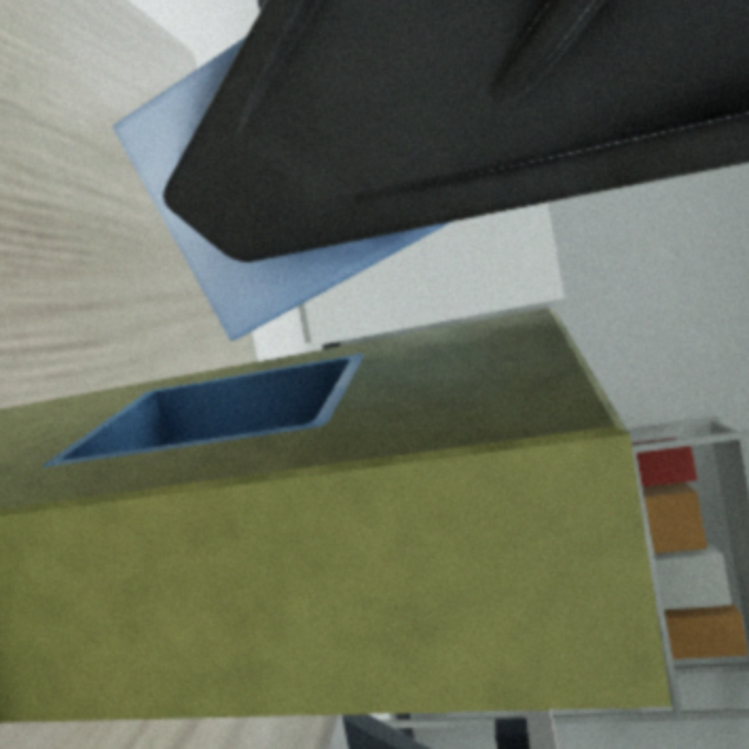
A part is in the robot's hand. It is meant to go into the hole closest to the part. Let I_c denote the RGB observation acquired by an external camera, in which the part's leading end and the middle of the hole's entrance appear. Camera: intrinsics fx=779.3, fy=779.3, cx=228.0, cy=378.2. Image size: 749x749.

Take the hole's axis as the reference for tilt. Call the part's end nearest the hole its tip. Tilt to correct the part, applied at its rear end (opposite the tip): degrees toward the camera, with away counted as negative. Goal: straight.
6°

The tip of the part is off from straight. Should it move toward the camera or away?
away

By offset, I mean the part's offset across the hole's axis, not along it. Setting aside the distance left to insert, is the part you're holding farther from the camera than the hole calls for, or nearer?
Farther

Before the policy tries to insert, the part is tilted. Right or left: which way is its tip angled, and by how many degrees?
Right, 15 degrees

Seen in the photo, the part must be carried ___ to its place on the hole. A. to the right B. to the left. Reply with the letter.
B

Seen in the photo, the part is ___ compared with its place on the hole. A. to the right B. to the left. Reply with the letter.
A

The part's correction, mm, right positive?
-20 mm
